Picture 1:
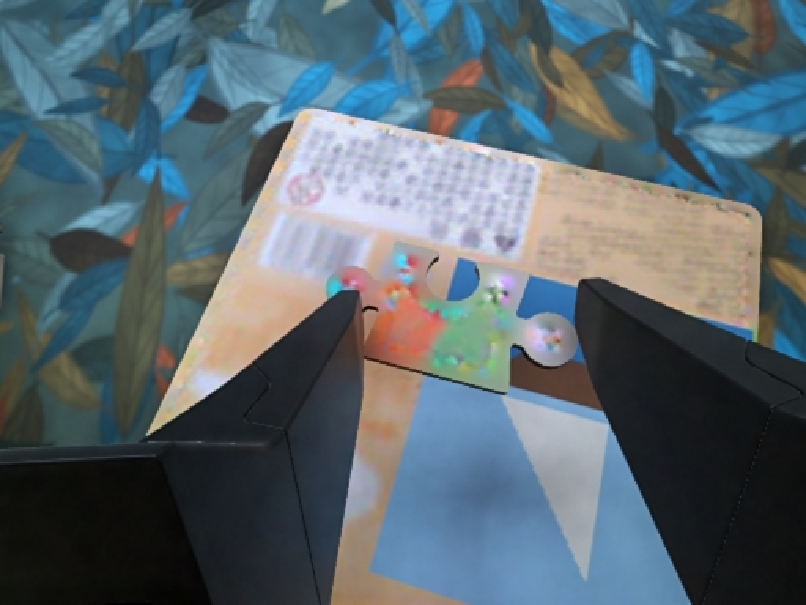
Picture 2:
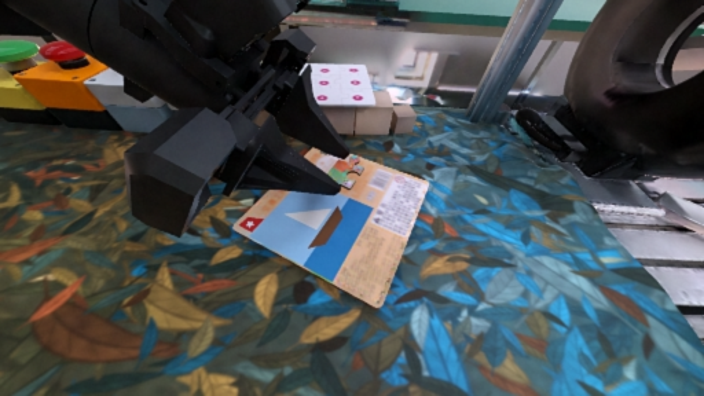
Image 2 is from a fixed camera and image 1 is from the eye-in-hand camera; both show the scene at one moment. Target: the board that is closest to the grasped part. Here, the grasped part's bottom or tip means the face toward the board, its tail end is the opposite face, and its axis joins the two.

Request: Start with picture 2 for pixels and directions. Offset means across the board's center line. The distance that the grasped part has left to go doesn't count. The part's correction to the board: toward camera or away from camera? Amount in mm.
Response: Toward camera, 6.0 mm.
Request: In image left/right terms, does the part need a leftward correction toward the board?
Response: Yes
